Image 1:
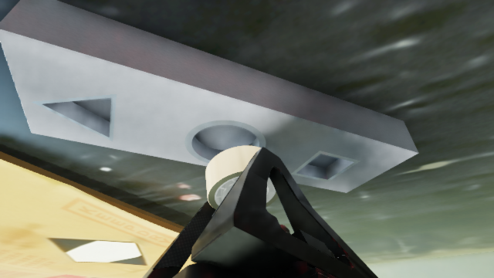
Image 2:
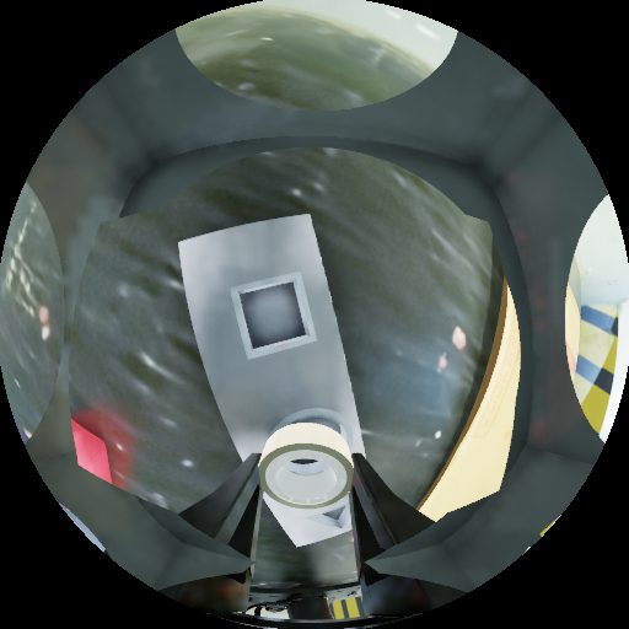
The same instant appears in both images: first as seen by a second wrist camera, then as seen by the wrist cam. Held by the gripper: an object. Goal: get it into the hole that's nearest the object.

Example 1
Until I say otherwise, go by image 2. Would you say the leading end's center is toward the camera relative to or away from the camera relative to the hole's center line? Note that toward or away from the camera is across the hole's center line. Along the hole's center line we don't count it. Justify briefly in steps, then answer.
Image 2: leading end at (306, 458), hole at (312, 446)
Image 1: leading end at (241, 170), hole at (225, 145)
Let g be the gap along the axis, d the offset away from image 2's camera, and s the offset to the right in image 2
s ≈ -5.0 mm
In image 2 it looks 4.3 mm out along the axis: 0.6 g + 0.8 d + 0.02 s = 4.3
In image 1 it looks 14.3 mm out along the axis: 0.83 g - 0.16 d + 0.53 s = 14.3
Solving: g = 18.8 mm, d = -8.6 mm
Answer: toward
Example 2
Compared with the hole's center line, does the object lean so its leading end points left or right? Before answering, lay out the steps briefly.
Leading end at (306, 458)
10 mm back along its center line: (306, 470)
If it were straight, that would be at (311, 470)
The difference has a component of 4.9 px left
At about 2.21 px/mm, that's 4.9 / 2.21 = 2.2 mm
Its rear end leans asin(2.2 / 10) = 13° that way, so its leading end points right
Answer: right
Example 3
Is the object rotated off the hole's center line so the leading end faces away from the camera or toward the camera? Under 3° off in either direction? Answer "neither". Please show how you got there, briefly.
Leading end at (306, 458)
10 mm back along its center line: (306, 470)
If it were straight, that would be at (311, 470)
The difference has a component of 1.1 px toward the camera
At about 1.56 px/mm, that's 1.1 / 1.56 = 0.7 mm
Its rear end leans asin(0.7 / 10) = 4° that way, so its leading end points away from the camera
Answer: away
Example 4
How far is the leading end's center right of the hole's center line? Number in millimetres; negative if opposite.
-5.0
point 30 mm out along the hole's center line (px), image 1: (224, 189)
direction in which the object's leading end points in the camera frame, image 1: [-0.17, -0.69, 0.70]
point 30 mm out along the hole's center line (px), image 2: (327, 479)
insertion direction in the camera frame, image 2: [-0.24, 0.00, 0.97]
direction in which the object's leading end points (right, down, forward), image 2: [-0.01, 0.01, 1.00]
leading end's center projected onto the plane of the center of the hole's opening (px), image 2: (299, 439)
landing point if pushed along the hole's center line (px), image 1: (240, 143)
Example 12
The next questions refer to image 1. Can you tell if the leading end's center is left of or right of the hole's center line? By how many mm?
right, 9.5 mm
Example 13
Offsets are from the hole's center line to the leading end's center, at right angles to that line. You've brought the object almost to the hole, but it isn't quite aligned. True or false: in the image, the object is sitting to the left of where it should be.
False
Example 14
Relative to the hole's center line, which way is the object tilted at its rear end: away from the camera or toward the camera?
toward
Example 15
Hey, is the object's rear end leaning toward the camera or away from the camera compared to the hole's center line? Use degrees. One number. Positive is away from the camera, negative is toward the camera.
-11
